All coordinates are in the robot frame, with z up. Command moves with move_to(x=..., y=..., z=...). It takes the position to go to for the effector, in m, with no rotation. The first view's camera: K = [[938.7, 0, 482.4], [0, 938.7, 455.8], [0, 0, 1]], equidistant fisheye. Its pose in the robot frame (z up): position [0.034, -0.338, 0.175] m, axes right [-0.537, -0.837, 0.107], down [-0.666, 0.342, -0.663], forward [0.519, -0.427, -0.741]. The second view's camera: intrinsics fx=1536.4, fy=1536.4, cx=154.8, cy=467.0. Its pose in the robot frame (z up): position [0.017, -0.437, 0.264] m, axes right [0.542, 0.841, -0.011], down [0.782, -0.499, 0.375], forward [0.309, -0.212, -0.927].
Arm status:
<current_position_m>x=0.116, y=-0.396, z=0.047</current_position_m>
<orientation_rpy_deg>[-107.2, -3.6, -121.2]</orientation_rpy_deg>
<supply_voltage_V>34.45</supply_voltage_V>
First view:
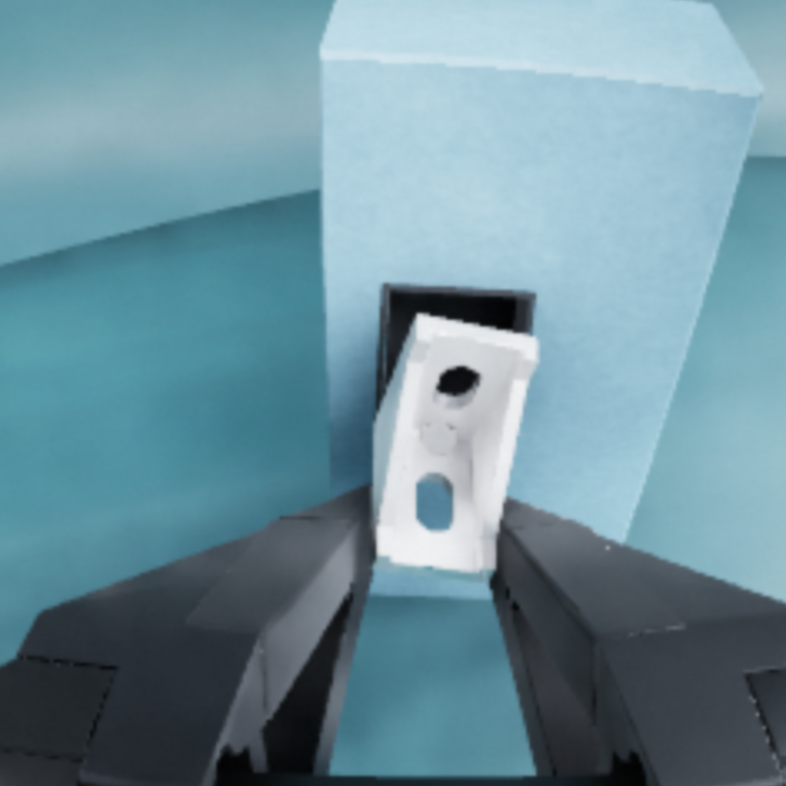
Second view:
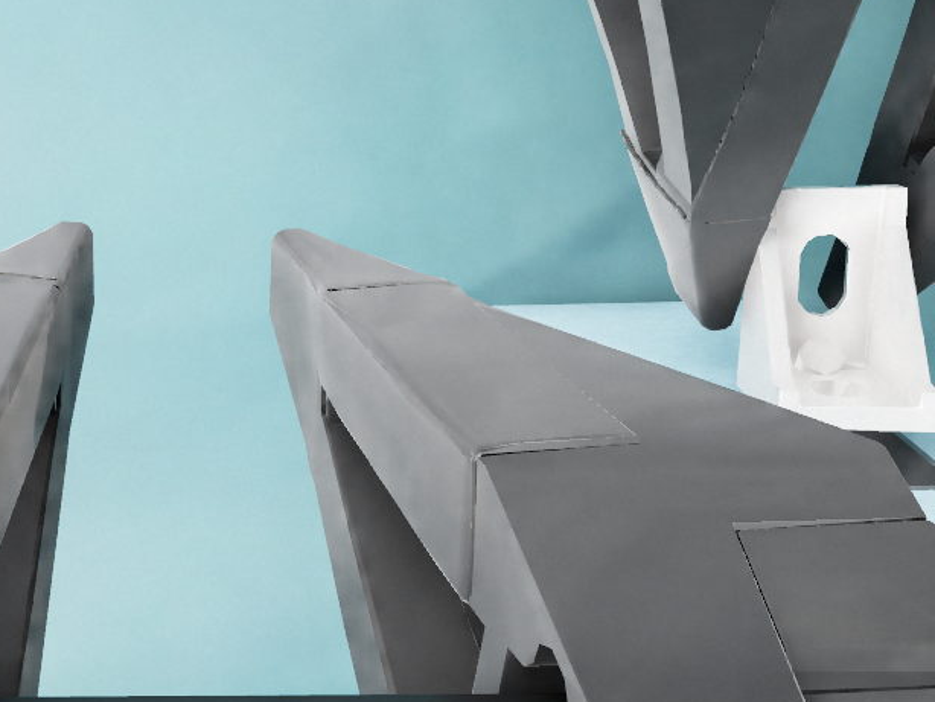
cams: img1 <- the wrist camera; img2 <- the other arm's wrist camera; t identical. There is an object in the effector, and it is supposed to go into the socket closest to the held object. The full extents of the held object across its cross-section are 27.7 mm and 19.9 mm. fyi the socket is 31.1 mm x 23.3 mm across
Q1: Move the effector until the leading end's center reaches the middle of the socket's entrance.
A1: move_to(x=0.121, y=-0.399, z=0.044)
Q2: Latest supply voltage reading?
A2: 34.45 V
